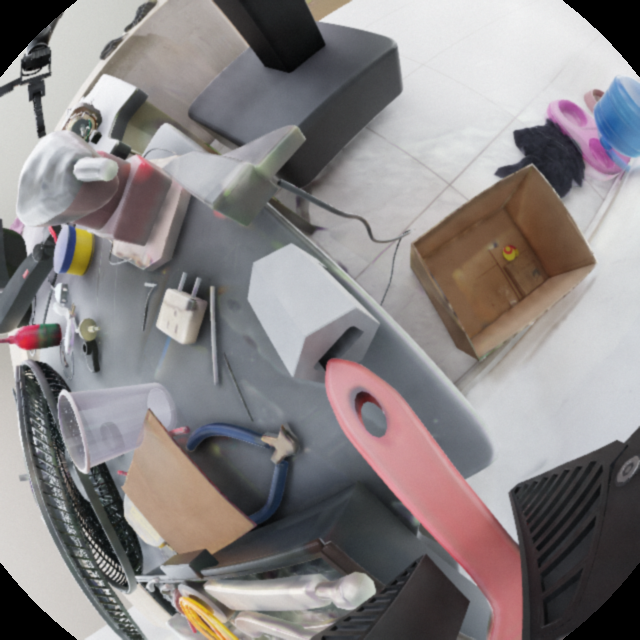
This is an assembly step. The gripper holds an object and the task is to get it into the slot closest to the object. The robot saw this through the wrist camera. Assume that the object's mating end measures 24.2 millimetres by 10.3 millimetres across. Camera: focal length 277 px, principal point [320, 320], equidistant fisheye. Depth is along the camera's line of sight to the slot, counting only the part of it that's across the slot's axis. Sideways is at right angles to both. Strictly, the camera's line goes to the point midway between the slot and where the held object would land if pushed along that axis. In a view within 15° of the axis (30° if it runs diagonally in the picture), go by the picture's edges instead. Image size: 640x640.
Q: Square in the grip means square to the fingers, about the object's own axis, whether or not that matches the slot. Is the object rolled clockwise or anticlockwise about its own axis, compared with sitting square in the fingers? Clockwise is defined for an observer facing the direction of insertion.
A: Clockwise
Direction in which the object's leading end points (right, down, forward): [-0.49, -0.56, 0.67]
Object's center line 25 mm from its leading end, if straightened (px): [365, 409]
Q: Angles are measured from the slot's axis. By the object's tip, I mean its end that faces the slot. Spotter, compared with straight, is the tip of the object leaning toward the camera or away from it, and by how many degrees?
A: Away from the camera, 4°
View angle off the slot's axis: 59°
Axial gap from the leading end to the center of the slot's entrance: 3.2 mm
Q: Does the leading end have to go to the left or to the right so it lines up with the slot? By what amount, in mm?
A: 5.6 mm right
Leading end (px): [331, 363]
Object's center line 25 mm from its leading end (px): [366, 406]
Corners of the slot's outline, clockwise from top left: [351, 324], [364, 331], [326, 372], [311, 368]
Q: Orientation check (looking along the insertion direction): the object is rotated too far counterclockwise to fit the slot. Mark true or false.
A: False
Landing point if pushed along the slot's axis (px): [328, 358]
